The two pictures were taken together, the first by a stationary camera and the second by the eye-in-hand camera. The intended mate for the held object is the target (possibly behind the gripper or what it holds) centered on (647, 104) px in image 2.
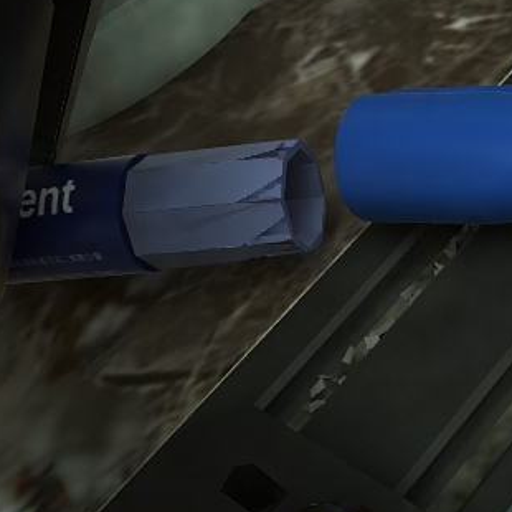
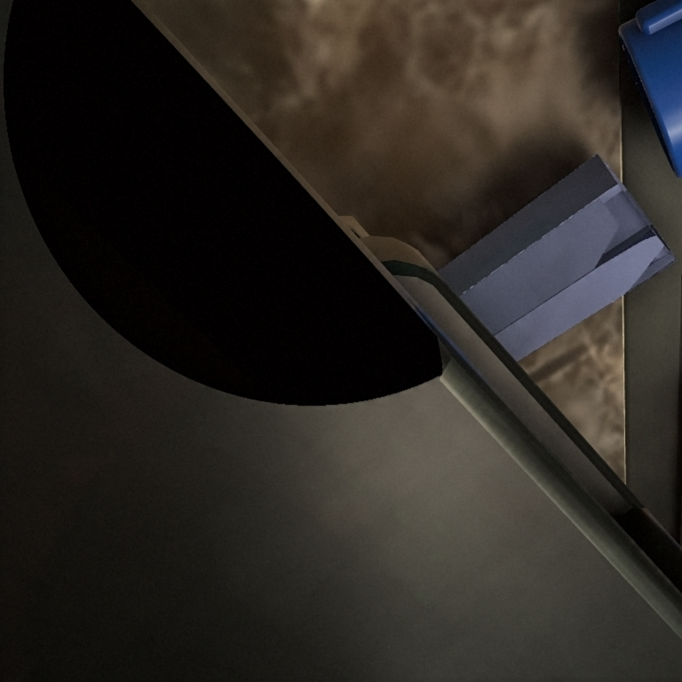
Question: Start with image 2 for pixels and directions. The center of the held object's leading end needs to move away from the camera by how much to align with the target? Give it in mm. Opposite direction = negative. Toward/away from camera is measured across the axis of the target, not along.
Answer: -1.0
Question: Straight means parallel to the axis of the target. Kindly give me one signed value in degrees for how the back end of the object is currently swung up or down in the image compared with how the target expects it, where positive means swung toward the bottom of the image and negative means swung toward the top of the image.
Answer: +13°
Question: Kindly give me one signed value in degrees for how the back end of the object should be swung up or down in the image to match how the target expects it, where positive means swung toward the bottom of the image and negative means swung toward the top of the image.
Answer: -13°
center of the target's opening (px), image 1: x=368, y=158
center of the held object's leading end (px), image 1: x=305, y=196
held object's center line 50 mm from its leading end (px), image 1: x=37, y=223
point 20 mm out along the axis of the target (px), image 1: x=269, y=158
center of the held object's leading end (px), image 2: x=637, y=206
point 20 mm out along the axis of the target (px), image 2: x=502, y=173
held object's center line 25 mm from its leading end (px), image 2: x=486, y=309
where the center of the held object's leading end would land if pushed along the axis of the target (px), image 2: x=680, y=188
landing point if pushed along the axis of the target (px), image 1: x=334, y=197
